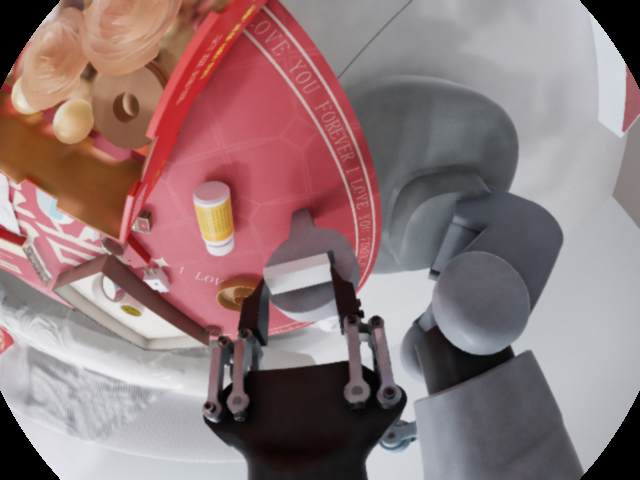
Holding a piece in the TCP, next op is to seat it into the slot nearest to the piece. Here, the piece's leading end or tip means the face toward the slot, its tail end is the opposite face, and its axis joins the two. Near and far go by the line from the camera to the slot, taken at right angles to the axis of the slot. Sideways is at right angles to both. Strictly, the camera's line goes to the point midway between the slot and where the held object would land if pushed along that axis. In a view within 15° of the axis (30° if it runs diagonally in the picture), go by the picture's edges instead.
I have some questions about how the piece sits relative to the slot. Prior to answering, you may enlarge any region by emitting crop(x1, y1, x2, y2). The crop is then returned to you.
crop(250, 240, 370, 360)
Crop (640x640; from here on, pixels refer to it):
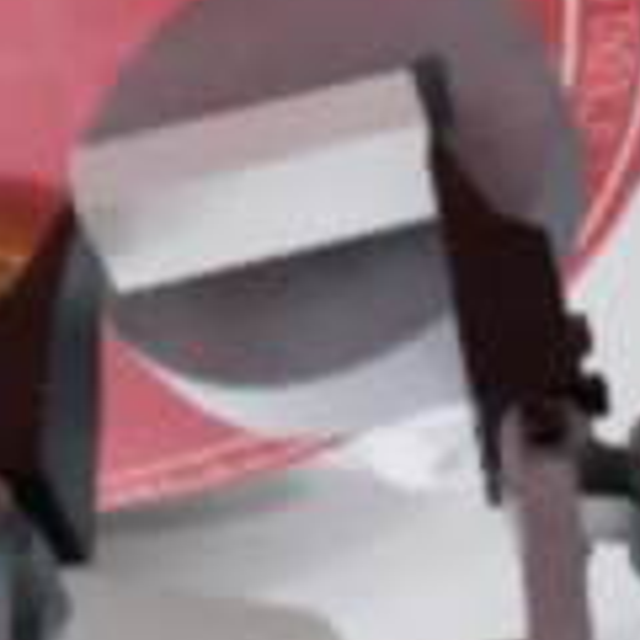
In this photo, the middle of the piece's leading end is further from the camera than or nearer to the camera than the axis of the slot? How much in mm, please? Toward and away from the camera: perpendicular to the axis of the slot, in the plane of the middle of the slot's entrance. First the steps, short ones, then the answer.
Leading end at (273, 227), slot at (294, 138)
Gap along the axis ≈ 6.5 mm
Pushed straight in, it lands at (290, 247)
Its miss has a component of 81.2 px nearer to the camera
Scale that way ≈ 4.87 px/mm
Offset = 81.2 / 4.87 = 16.7 mm
=> Nearer, 16.7 mm
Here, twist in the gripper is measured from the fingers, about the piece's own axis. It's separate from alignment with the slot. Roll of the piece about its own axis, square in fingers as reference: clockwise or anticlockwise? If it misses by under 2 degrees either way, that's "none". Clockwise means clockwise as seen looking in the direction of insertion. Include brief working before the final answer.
Across its leading end, its midline runs from (114, 264) to (432, 187)
Square in the fingers, that would run from (114, 251) to (436, 200)
So it's rolled about 6° anticlockwise
=> Anticlockwise
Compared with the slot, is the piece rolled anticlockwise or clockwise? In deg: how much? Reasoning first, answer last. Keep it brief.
Across its leading end, its midline runs from (114, 264) to (432, 187)
Matched to the slot, that would run from (114, 252) to (436, 199)
So it's rolled about 5° anticlockwise
=> Anticlockwise, 5 degrees
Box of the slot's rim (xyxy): [149, 51, 457, 223]
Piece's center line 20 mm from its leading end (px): (246, 147)
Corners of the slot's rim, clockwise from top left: (149, 151), (441, 51), (457, 123), (151, 223)
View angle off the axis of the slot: 41 degrees
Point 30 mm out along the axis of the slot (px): (214, 32)
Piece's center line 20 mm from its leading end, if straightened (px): (214, 160)
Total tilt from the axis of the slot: 14 degrees
